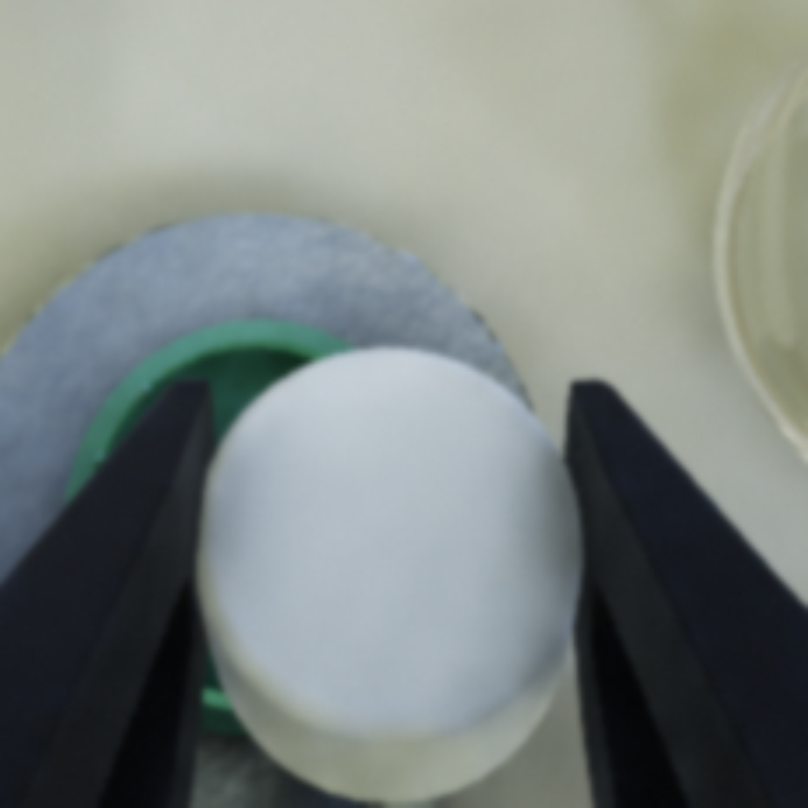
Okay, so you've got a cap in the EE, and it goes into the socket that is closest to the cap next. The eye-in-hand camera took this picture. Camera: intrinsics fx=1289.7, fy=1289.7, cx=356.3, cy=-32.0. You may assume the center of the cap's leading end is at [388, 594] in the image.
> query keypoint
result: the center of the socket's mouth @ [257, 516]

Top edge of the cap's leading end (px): [387, 422]
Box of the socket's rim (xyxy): [84, 341, 423, 709]
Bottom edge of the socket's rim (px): [252, 710]
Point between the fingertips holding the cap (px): [389, 436]
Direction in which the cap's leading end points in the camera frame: [0.03, 0.72, 0.69]
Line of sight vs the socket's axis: 5°

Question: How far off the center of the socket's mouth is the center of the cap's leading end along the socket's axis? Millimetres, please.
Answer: Can't tell exactly when looking along the axis: probably 7 to 21 mm. A side view would help.
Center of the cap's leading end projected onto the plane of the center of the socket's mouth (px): [361, 577]
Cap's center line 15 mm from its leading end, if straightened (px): [421, 613]

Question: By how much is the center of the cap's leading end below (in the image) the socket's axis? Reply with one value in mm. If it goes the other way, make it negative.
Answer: +5.5

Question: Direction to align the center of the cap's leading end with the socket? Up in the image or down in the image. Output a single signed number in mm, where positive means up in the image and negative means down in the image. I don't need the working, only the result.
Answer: +5.5

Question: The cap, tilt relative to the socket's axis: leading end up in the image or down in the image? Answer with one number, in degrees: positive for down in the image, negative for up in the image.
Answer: +25

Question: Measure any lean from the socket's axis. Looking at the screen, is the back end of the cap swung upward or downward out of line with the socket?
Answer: upward
